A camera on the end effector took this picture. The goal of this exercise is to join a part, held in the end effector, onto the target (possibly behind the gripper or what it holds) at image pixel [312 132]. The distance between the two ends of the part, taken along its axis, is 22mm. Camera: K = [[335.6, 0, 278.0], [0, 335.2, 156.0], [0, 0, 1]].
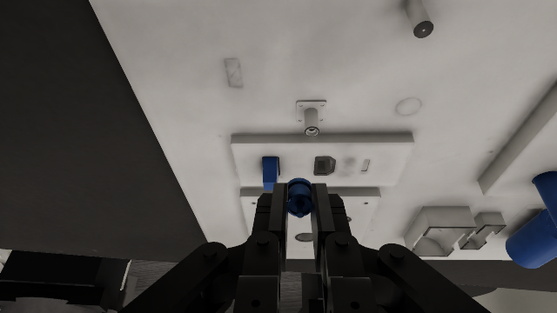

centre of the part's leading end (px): (298, 189)
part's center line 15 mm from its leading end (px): (299, 205)
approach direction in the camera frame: [0.02, -0.80, 0.61]
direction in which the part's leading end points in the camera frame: [0.04, -0.45, 0.89]
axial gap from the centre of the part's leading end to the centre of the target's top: 34.6 mm
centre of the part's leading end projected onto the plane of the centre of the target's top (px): (297, 138)
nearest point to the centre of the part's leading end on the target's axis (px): (314, 183)
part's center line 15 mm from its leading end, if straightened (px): (299, 215)
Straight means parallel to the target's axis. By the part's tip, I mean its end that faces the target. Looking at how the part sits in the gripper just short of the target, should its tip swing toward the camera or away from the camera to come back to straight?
Its tip should swing 26° toward the camera.
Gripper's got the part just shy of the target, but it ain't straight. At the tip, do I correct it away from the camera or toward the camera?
Toward
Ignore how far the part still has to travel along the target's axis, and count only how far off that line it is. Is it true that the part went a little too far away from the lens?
Yes
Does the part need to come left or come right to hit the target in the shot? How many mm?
Right, 8.2 mm
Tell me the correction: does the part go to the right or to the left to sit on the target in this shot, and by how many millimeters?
To the right, 8.2 millimeters
